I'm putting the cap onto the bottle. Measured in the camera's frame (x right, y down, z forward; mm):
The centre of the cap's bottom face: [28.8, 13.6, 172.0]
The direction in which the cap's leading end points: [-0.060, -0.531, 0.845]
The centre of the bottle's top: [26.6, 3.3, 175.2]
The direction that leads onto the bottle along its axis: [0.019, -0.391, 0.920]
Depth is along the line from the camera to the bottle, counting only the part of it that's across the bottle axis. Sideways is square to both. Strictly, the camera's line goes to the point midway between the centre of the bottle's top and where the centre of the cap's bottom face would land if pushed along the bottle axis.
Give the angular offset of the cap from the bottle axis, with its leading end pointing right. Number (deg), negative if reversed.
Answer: -1

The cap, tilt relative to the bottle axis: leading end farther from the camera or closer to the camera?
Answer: closer

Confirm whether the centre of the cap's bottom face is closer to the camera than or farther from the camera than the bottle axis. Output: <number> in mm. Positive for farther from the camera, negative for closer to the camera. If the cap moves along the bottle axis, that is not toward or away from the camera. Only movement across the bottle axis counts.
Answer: 8.6
